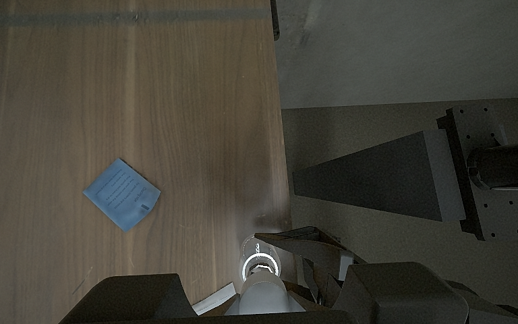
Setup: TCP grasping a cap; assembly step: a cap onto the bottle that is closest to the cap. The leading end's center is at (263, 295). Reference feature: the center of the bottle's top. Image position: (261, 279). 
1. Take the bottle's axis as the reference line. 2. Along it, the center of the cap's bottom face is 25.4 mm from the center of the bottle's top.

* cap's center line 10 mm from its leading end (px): (264, 303)
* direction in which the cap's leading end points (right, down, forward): [0.00, 0.15, 0.99]
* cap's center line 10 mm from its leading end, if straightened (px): (264, 304)
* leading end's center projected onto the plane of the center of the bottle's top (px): (261, 279)

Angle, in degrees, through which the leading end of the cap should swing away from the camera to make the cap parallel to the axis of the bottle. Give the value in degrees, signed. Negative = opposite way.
-2

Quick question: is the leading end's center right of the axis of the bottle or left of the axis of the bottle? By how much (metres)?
0.0001 m right
